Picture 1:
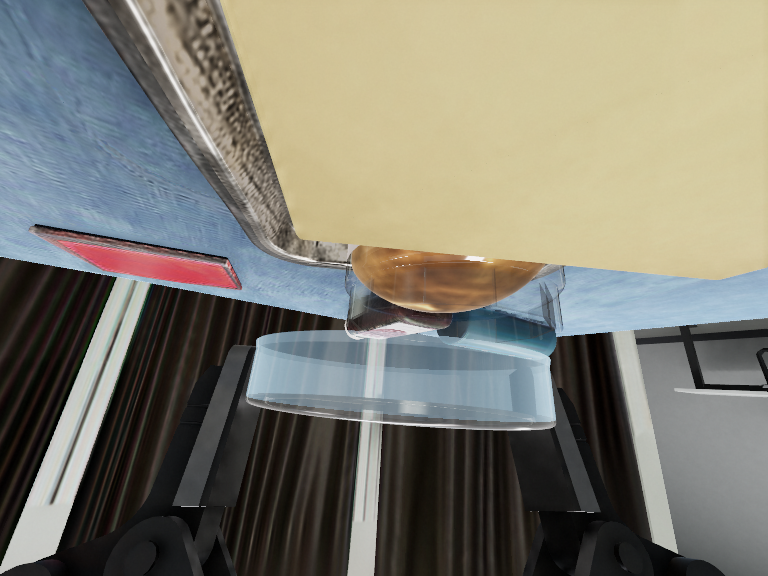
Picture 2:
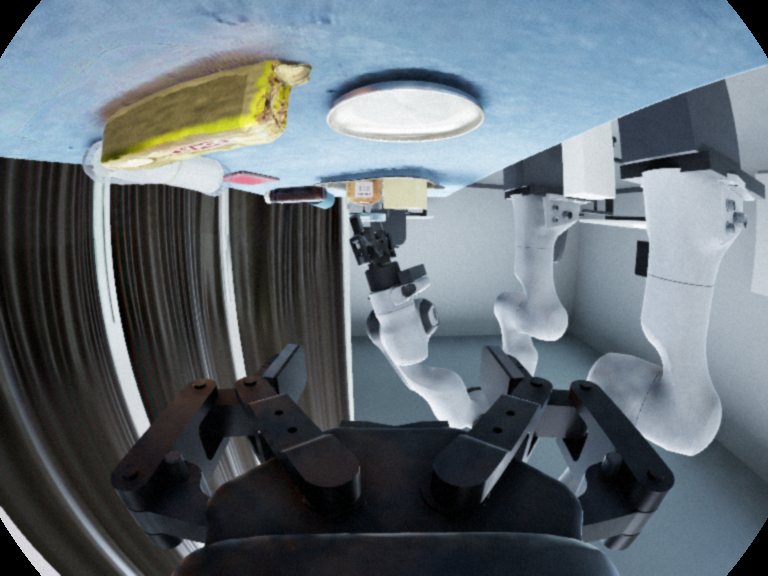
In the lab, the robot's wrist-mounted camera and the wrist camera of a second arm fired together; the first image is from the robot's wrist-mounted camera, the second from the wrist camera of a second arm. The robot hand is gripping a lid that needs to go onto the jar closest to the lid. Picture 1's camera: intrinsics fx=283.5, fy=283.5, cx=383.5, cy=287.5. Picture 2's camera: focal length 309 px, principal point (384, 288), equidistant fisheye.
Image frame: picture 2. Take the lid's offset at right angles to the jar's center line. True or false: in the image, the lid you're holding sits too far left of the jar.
False

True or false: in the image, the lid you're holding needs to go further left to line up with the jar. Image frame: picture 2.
True

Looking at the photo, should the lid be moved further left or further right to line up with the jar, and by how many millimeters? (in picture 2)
Further left, 4.9 mm

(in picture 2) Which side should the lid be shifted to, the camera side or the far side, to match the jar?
The far side, 27.4 mm.

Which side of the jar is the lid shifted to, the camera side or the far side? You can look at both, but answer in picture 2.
The camera side, 27.4 mm.

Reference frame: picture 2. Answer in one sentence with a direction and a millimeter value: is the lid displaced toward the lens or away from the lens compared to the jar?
It is displaced 27.4 mm toward the lens.
